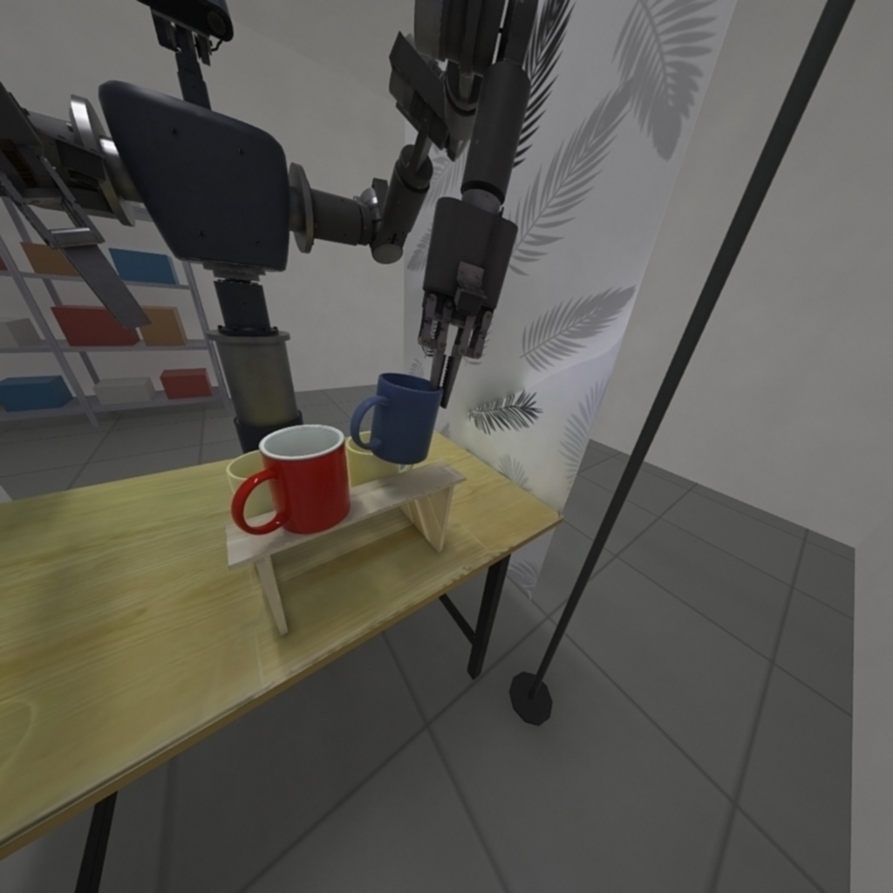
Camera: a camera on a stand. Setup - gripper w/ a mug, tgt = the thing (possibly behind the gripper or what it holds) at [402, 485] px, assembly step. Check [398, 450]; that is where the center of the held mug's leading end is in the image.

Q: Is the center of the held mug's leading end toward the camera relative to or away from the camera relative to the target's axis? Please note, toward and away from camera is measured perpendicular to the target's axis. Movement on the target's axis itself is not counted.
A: Away

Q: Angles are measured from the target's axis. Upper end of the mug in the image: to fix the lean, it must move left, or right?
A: left

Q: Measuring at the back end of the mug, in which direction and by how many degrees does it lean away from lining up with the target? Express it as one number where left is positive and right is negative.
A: -9.4°

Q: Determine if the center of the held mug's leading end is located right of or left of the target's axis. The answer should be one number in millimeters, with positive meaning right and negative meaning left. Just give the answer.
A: -5.2

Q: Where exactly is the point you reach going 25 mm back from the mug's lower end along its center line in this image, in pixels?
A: [401, 434]

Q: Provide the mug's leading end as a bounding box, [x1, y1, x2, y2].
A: [369, 438, 426, 465]

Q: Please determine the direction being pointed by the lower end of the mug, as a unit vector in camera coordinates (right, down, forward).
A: [-0.23, 0.89, 0.40]

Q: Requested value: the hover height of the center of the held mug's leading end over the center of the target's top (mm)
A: 50.8 mm

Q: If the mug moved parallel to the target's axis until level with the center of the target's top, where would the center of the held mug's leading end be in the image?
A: [398, 481]
